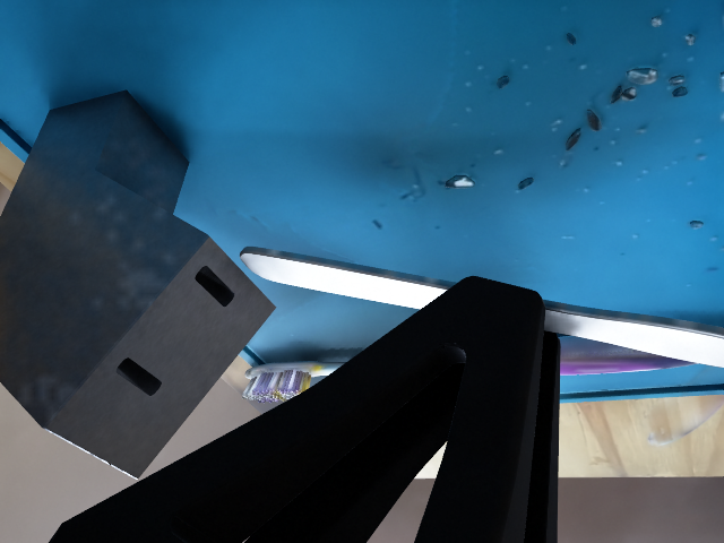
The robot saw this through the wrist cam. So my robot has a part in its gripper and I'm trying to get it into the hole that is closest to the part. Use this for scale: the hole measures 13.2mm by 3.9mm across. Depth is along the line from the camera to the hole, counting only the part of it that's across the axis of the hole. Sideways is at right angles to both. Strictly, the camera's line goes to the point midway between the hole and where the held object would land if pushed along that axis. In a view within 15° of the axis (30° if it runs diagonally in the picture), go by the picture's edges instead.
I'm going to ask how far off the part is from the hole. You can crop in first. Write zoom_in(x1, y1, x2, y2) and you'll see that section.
zoom_in(120, 150, 390, 420)
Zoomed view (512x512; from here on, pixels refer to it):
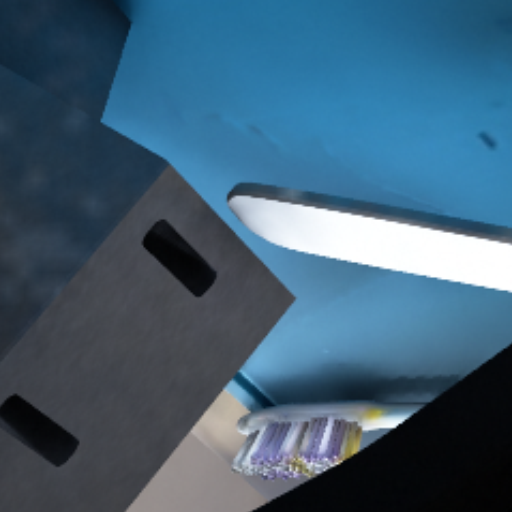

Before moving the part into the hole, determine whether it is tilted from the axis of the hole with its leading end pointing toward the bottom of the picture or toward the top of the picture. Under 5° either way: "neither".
Down

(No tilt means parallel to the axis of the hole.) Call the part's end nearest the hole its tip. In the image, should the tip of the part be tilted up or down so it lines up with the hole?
up

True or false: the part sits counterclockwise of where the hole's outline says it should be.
False.

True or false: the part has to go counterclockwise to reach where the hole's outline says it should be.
True.
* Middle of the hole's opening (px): (180, 259)
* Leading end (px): (236, 209)
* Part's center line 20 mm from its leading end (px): (366, 233)
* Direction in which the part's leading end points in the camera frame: [-0.79, -0.14, 0.59]
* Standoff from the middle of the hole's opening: 3.5 mm
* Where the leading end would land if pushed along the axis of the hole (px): (218, 199)
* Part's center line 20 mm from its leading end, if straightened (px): (349, 275)
